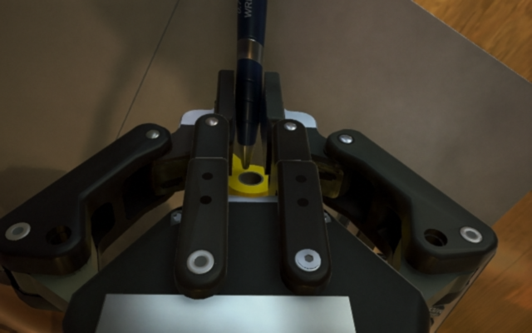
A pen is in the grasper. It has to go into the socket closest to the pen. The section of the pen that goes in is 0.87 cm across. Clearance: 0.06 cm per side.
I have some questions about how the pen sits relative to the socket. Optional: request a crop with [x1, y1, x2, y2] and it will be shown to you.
[190, 100, 290, 200]
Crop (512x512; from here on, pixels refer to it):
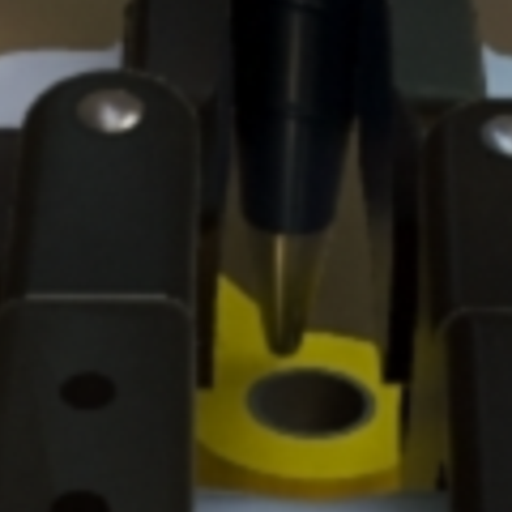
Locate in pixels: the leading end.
(283, 349)
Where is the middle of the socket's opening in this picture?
(311, 402)
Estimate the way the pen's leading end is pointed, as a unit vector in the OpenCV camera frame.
[-0.06, 0.81, 0.59]
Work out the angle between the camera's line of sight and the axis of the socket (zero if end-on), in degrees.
57
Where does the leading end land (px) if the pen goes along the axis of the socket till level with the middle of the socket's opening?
(281, 377)
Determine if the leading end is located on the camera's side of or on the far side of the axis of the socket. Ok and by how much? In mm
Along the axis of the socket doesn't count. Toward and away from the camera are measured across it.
3.8 mm to the far side
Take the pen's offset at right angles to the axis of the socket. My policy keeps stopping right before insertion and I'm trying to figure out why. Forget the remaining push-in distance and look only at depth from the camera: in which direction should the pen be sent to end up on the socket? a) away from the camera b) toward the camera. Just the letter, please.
b
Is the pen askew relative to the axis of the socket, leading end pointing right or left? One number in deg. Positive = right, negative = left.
0
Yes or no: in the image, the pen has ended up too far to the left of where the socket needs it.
Yes
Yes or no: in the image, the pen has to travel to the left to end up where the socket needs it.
No
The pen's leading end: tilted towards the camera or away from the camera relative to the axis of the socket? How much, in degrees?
4° away
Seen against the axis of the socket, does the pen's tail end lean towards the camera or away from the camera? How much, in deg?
4° towards
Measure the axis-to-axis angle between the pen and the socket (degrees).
4
